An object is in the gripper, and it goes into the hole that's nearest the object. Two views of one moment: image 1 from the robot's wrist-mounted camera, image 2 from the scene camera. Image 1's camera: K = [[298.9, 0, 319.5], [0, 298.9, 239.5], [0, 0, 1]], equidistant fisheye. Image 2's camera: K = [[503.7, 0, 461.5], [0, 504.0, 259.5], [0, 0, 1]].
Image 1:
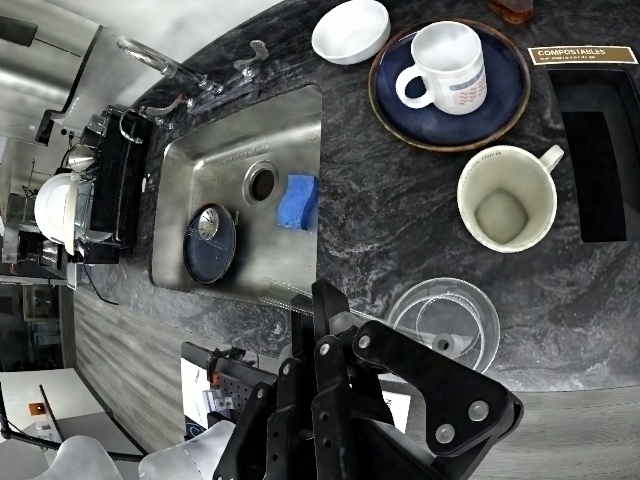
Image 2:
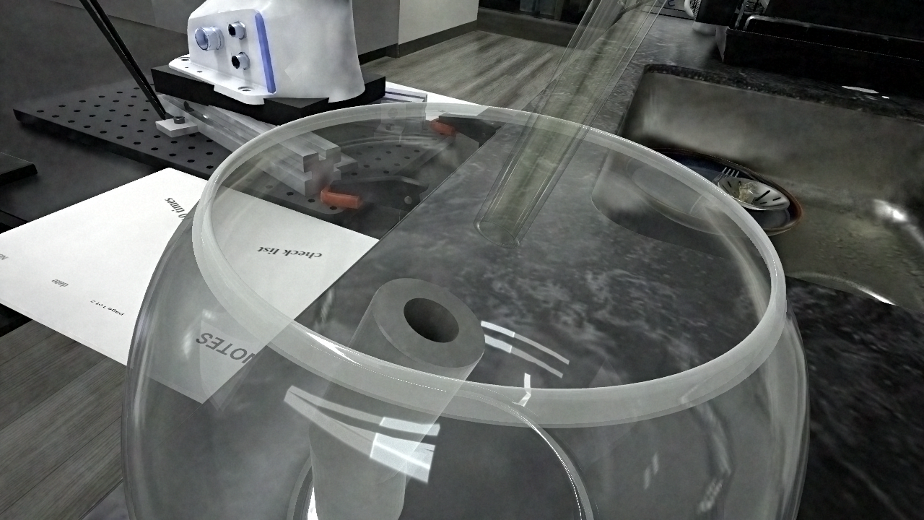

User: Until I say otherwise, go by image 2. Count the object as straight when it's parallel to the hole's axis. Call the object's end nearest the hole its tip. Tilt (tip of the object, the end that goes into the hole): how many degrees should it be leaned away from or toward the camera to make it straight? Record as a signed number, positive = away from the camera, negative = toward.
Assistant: 2°
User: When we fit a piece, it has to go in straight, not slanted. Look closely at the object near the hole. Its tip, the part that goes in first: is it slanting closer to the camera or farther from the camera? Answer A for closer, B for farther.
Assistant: A
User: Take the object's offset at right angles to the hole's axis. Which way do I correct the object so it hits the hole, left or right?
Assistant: left
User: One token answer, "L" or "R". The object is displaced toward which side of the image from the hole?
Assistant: R
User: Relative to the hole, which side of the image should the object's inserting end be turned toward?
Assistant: Left
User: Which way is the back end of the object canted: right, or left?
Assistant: It's canted left.
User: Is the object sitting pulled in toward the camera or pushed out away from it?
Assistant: Pushed out away from the camera, 9.3 mm.
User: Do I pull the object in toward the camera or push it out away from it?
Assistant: Pull it in toward the camera, 9.3 mm.
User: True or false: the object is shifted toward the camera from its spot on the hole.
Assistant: False
